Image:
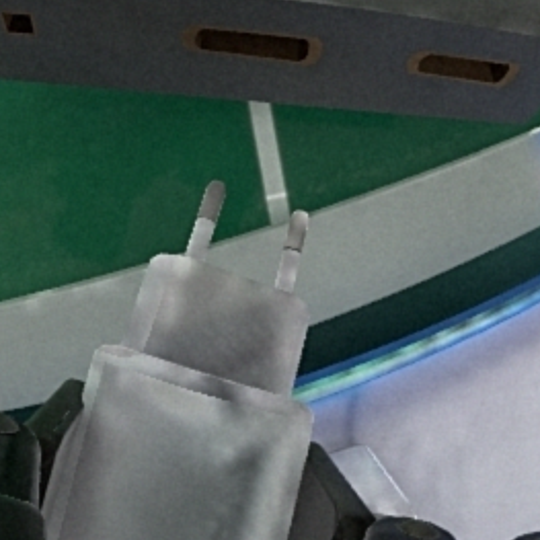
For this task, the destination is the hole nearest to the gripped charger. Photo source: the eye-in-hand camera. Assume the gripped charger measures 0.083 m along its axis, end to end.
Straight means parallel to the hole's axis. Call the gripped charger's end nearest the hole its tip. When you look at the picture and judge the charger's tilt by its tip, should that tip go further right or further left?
The tip should go further left.
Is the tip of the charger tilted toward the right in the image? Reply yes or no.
yes
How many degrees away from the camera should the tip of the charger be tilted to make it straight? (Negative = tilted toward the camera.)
-2°
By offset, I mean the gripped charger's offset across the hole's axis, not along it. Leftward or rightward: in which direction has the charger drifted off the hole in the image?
Rightward
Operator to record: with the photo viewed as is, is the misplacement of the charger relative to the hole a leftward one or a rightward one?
Rightward
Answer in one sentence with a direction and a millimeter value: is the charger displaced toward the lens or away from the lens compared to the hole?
It is displaced 6.6 mm away from the lens.
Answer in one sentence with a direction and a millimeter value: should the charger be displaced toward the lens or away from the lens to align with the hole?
It should be displaced 6.6 mm toward the lens.
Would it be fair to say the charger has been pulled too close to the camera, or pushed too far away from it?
pushed
